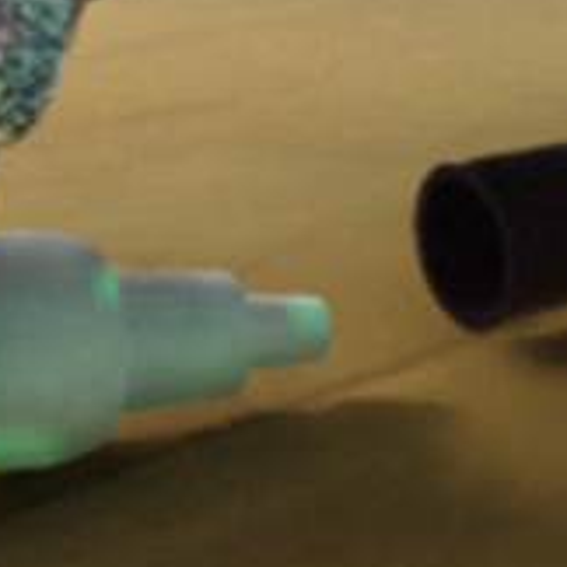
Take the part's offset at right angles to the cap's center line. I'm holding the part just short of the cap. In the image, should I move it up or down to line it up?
up

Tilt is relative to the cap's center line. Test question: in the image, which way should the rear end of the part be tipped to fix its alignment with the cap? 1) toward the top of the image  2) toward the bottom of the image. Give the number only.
2

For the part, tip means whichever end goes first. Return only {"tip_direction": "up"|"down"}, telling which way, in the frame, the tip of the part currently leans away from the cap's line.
{"tip_direction": "down"}
